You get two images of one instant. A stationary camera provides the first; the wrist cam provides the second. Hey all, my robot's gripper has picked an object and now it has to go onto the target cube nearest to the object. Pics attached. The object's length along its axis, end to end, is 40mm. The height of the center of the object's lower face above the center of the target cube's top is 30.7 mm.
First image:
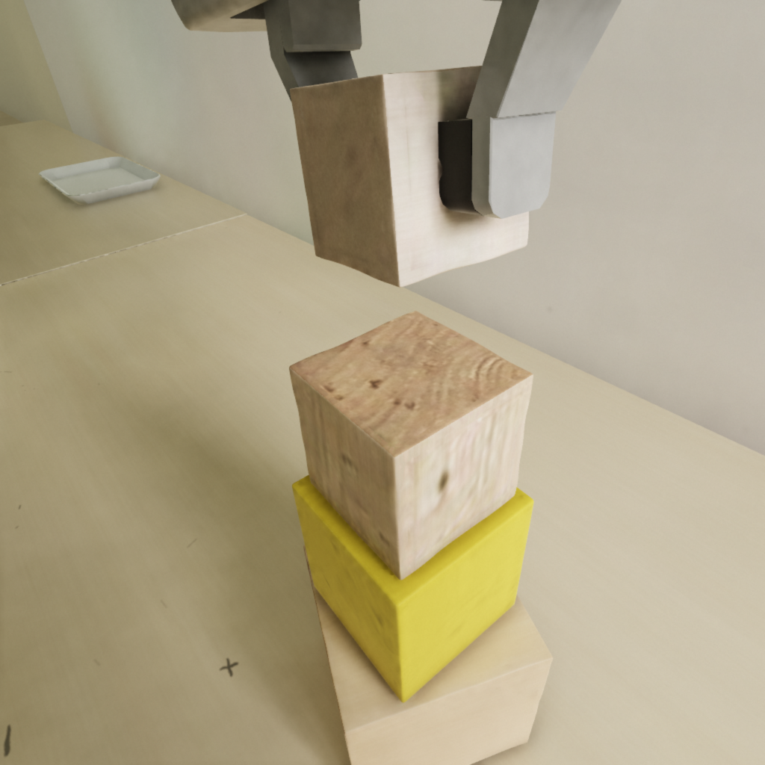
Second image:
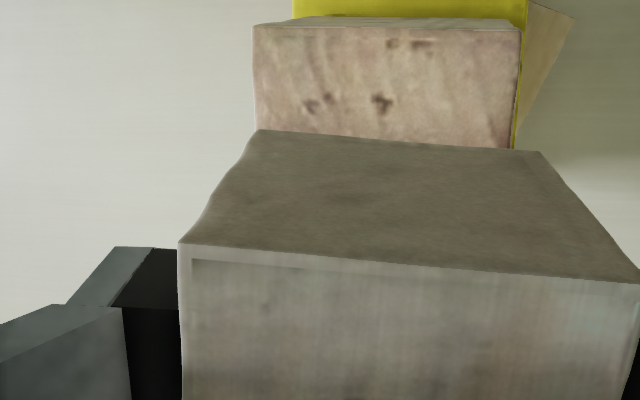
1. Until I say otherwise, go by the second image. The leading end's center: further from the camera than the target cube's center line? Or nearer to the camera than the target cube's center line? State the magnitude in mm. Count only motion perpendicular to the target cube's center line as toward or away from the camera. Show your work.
The second image: leading end at (383, 266), target cube at (376, 160)
The first image: leading end at (417, 252), target cube at (407, 369)
Let g be the gap along the axis, d the offset away from the second image's camera, and s the offset to the right in the second image
s ≈ 7.7 mm
In the second image it looks 13.7 mm out along the axis: 0.27 g + 0.96 d - 0.11 s = 13.7
In the first image it looks 30.5 mm out along the axis: 0.82 g + 0.2 d + 0.54 s = 30.5
Solving: g = 30.5 mm, d = 6.6 mm
Answer: 6.6 mm further

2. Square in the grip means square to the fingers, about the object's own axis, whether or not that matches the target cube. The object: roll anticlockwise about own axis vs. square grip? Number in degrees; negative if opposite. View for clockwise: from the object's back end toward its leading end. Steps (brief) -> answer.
Across its leading end, its midline runs from (252, 254) to (516, 278)
Square in the fingers, that would run from (252, 260) to (517, 273)
So it's rolled about 3° clockwise
Answer: -3

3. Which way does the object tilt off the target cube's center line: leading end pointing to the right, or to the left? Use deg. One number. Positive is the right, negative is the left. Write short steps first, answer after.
Leading end at (383, 266)
30 mm back along its center line: (386, 389)
If it were straight, that would be at (349, 375)
The difference has a component of 39.0 px to the right
At about 9.34 px/mm, that's 39.0 / 9.34 = 4.2 mm
Its back end leans asin(4.2 / 30) = 8° that way, so its leading end points to the left
Answer: -8

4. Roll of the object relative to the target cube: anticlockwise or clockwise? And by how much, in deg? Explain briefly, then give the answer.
Across its leading end, its midline runs from (252, 254) to (516, 278)
Matched to the target cube, that would run from (252, 262) to (517, 271)
So it's rolled about 4° clockwise
Answer: 4 degrees clockwise
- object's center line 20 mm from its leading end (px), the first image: (412, 170)
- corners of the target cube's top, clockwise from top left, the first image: (286, 365), (416, 308), (536, 373), (394, 458)
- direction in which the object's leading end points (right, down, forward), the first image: [0.09, 0.87, 0.48]
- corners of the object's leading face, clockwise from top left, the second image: (256, 127), (540, 150), (495, 390), (249, 365)
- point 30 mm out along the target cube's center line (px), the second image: (351, 208)
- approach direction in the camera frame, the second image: [0.21, -0.30, 0.93]
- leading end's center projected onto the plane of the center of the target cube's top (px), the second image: (402, 205)
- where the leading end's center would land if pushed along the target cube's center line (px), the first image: (418, 350)

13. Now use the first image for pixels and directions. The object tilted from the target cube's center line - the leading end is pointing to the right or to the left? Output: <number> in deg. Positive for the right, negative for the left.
3
